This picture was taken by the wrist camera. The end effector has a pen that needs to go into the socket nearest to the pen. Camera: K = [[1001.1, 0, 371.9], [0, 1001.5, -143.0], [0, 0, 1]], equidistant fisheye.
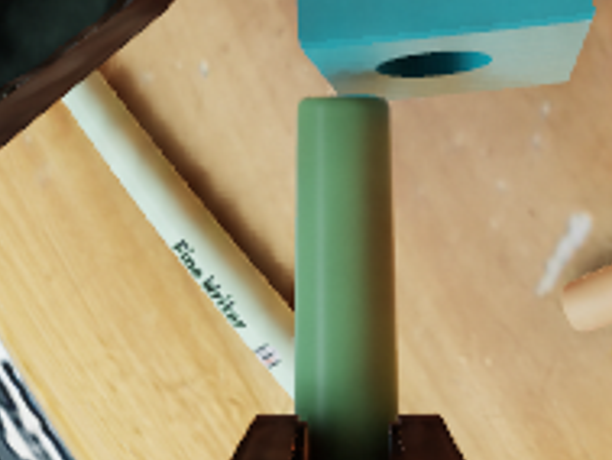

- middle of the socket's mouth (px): (433, 65)
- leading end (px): (343, 96)
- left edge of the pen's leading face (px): (296, 96)
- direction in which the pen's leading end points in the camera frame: [-0.01, -0.96, 0.27]
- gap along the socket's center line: 0.0021 m
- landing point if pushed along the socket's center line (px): (342, 75)
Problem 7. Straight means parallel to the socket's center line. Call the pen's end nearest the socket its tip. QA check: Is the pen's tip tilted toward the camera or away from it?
The tip is tilted 9° toward the camera.
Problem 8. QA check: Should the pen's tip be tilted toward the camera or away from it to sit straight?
The tip should be tilted 9° away from the camera.
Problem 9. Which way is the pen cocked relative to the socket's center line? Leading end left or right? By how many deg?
right, 4 degrees
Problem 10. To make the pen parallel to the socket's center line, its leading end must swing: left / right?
left
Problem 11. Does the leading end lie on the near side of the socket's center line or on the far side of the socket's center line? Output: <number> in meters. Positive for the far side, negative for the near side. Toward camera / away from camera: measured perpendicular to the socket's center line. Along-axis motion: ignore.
0.0018
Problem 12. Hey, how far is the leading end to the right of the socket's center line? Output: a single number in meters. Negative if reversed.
-0.0091
